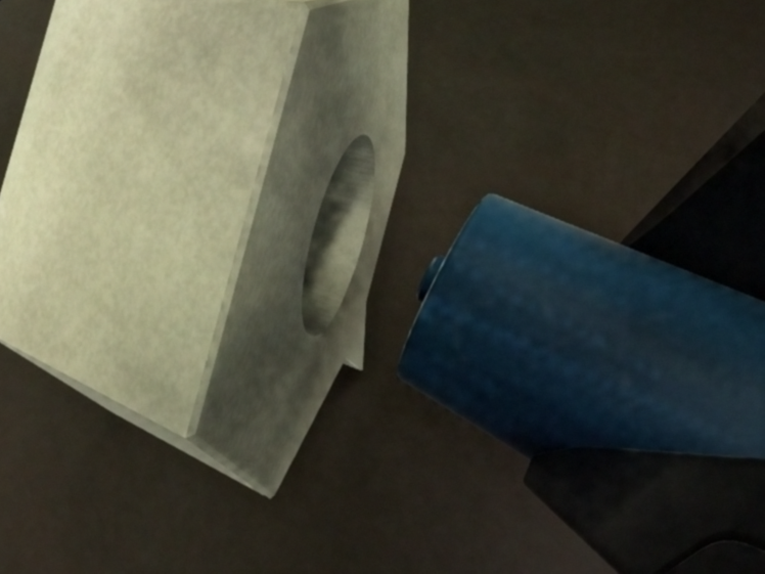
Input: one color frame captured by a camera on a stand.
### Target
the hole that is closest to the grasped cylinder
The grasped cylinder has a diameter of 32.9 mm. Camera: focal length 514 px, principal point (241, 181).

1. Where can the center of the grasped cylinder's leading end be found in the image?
(426, 276)
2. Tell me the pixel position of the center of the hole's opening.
(343, 236)
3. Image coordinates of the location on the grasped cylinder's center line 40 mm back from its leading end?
(728, 428)
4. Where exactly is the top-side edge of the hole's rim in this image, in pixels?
(369, 137)
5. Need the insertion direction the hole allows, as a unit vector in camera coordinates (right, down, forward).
[-0.87, -0.22, 0.44]
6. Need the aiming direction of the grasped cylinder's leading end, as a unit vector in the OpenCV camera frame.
[-0.78, -0.39, 0.48]
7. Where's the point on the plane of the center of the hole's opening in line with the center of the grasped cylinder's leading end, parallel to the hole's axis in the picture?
(346, 252)
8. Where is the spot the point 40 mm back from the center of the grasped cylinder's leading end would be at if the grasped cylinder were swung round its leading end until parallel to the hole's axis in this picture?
(742, 369)
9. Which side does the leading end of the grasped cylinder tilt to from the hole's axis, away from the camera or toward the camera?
away
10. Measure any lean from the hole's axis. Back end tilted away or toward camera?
toward
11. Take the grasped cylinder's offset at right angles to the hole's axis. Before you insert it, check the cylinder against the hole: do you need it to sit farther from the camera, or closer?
Closer
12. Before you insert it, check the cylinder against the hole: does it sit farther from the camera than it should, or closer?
Farther
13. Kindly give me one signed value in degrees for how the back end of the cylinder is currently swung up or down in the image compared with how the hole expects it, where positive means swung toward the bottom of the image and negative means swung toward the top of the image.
+11°
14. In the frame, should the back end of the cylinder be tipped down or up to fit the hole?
up
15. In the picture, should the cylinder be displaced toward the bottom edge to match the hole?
No
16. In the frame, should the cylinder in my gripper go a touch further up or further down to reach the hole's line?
up
